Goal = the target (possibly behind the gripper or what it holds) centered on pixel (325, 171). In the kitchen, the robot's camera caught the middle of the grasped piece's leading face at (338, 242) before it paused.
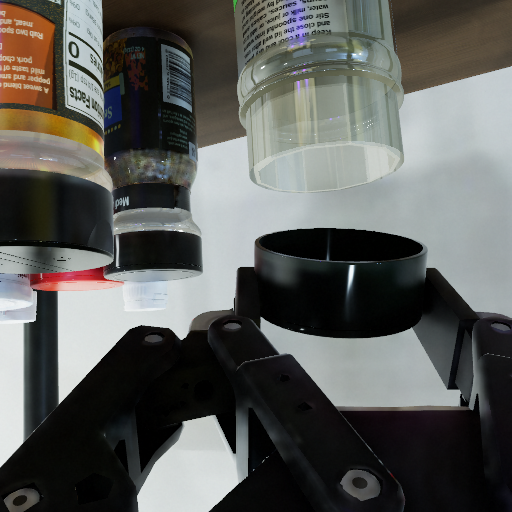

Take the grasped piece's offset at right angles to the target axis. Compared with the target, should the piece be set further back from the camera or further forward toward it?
Further back
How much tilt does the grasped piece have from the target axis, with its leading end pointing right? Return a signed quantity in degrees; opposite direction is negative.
+8
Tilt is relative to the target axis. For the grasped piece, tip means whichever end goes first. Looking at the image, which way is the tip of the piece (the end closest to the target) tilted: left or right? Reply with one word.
right
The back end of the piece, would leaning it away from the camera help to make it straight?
No
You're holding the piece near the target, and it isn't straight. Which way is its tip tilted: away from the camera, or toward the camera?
toward
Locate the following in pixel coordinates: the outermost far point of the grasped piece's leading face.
(340, 227)
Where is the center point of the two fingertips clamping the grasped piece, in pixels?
(333, 291)
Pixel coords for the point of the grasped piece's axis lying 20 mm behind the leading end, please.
(336, 301)
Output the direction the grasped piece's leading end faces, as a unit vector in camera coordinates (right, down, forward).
[0.01, -0.97, -0.23]
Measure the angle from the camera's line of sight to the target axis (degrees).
72°
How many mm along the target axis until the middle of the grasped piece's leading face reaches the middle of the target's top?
24.7 mm
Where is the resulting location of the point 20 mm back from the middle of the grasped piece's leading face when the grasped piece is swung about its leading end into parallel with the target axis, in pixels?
(344, 304)
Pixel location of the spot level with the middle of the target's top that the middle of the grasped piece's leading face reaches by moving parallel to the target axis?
(332, 168)
